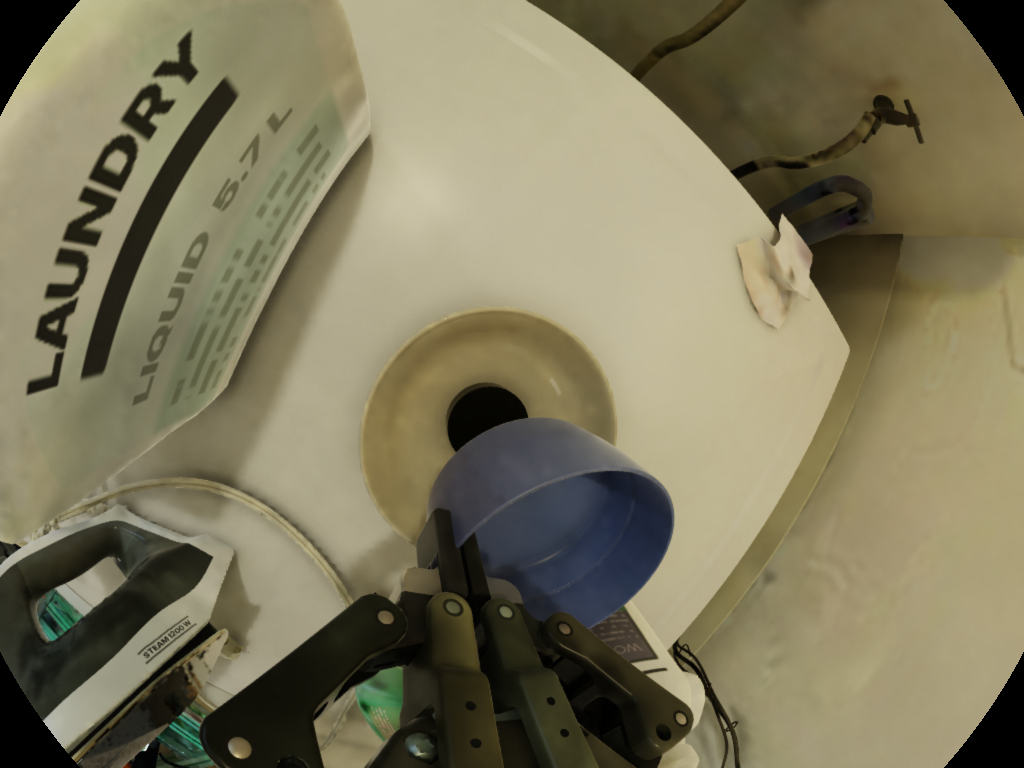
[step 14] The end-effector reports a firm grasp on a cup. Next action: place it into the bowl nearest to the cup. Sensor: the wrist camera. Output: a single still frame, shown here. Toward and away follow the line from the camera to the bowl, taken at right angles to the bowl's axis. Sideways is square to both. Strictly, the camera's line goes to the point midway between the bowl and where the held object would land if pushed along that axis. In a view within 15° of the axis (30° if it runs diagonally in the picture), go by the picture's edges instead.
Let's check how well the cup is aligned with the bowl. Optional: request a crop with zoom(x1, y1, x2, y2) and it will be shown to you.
zoom(270, 100, 840, 670)
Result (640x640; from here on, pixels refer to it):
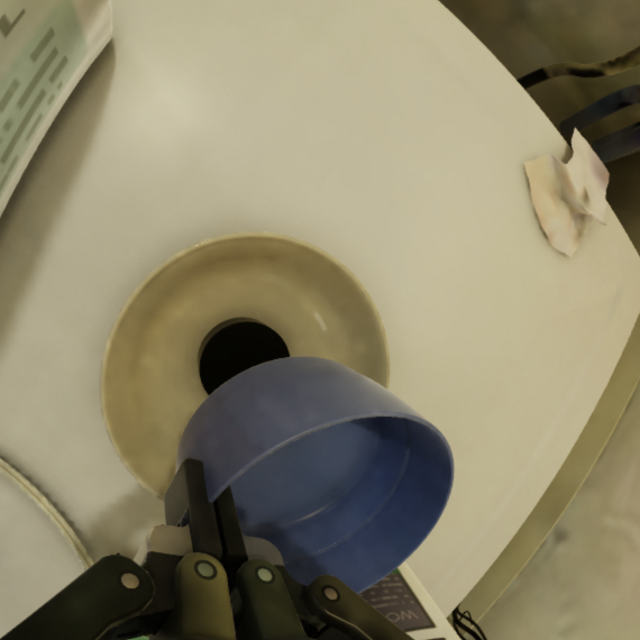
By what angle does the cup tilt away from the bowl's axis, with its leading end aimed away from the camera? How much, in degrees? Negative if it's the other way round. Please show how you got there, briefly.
Leading end at [283, 450]
50 mm back along its center line: [332, 530]
If it were straight, that would be at [322, 514]
The difference has a component of 21.2 px away from the camera
At about 2.06 px/mm, that's 21.2 / 2.06 = 10.3 mm
Its tail end leans asin(10.3 / 50) = 12° that way, so its leading end points towards the camera
=> -12
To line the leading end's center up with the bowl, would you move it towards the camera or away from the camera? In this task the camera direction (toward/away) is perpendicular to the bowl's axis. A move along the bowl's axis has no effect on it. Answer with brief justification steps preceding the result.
Leading end at [283, 450], bowl at [254, 391]
Gap along the axis ≈ 17.6 mm
Pushed straight in, it lands at [273, 434]
Its miss has a component of 46.1 px away from the camera
Scale that way ≈ 1.94 px/mm
Offset = 46.1 / 1.94 = 23.8 mm
=> Towards
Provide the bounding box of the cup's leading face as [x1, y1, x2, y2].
[176, 354, 376, 524]
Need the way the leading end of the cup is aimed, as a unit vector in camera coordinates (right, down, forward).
[-0.33, -0.35, 0.88]
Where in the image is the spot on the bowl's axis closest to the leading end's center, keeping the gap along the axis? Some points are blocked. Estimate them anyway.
[263, 405]
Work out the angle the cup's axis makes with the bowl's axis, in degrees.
12°
